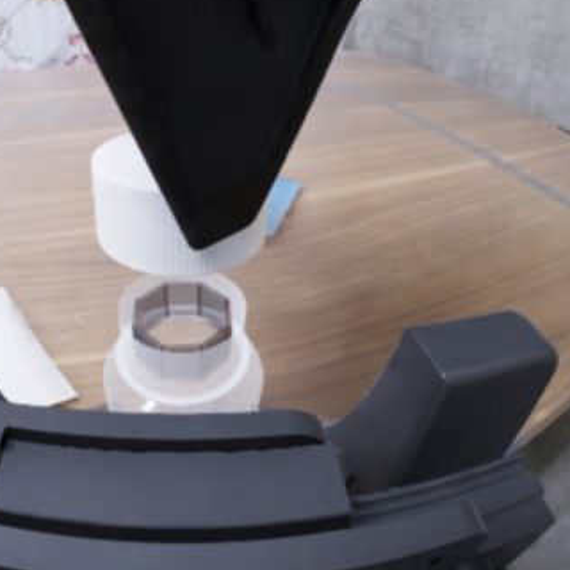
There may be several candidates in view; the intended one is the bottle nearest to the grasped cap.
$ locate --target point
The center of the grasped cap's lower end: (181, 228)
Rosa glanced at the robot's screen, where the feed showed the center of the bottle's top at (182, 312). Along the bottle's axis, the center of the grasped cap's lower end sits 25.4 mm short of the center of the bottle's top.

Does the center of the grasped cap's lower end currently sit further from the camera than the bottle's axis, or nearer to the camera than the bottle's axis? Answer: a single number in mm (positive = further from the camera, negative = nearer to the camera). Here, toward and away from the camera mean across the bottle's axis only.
-0.1
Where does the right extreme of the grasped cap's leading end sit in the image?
(264, 227)
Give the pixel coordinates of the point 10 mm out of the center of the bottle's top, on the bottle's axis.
(181, 282)
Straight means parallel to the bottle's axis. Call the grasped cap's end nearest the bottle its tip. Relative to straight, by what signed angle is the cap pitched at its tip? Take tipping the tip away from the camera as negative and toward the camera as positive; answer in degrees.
+3°
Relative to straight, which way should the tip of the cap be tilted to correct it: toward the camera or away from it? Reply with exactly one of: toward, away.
away
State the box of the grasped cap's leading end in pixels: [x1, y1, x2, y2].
[97, 193, 265, 277]
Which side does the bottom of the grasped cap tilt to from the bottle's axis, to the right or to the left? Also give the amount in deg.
left, 1°
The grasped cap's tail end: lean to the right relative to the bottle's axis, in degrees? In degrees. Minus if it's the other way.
1
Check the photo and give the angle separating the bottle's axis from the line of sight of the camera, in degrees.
47°
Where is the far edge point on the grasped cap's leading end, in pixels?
(181, 192)
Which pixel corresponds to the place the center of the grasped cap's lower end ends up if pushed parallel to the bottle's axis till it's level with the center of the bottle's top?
(182, 312)
